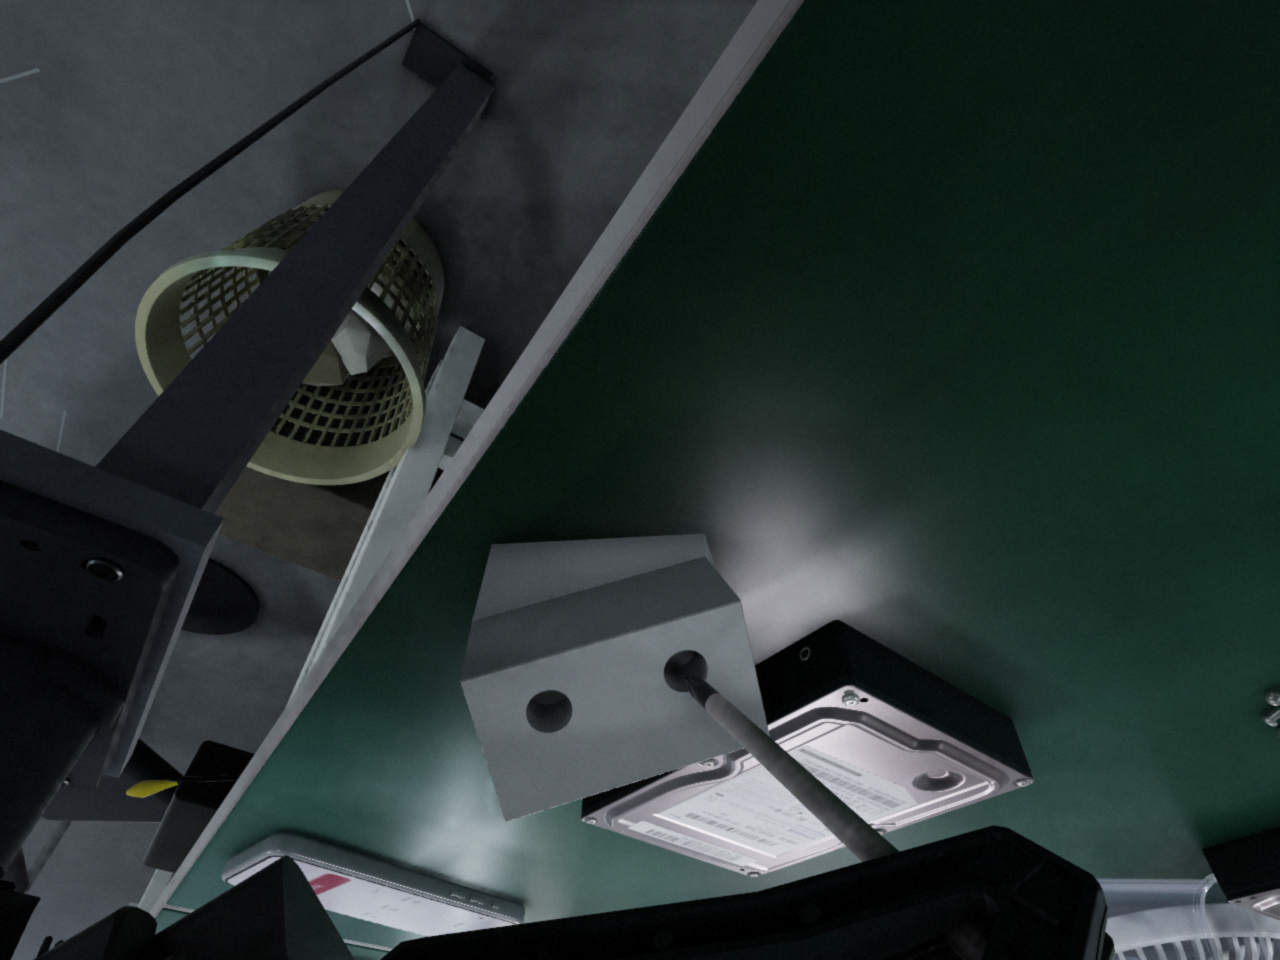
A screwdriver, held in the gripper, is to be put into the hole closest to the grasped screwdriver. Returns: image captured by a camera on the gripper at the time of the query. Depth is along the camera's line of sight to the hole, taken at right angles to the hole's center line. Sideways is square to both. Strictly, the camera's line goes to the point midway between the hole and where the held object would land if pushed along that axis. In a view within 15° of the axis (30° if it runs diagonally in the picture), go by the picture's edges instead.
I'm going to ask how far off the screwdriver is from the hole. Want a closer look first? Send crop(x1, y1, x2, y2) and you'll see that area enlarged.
crop(630, 630, 740, 740)
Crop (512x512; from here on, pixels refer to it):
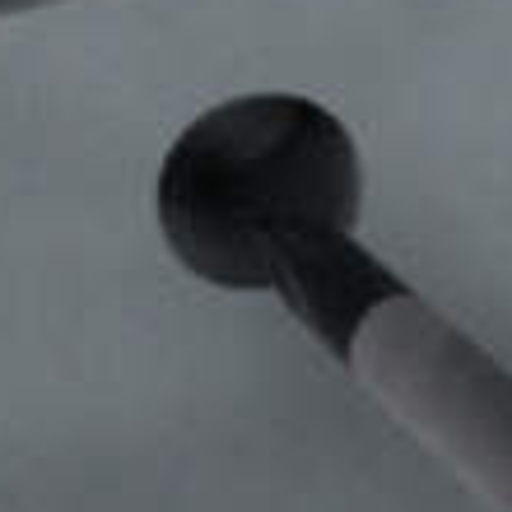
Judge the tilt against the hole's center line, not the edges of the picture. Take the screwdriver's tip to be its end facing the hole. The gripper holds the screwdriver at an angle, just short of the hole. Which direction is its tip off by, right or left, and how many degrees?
Left, 13 degrees
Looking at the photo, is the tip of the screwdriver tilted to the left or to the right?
To the left.
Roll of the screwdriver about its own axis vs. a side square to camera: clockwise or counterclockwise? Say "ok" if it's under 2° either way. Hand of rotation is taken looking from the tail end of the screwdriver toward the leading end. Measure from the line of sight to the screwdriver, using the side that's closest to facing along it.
clockwise
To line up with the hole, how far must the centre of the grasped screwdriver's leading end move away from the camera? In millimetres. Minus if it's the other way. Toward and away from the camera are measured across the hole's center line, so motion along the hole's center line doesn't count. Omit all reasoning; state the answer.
-0.4
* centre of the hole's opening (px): (260,192)
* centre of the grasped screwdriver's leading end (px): (266,224)
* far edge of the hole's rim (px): (301,278)
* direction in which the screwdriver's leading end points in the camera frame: [-0.37, -0.13, 0.92]
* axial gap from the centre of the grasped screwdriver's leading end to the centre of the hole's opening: 2.3 mm
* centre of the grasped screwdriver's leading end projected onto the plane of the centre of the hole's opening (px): (256,203)
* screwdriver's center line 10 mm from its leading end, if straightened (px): (312,323)
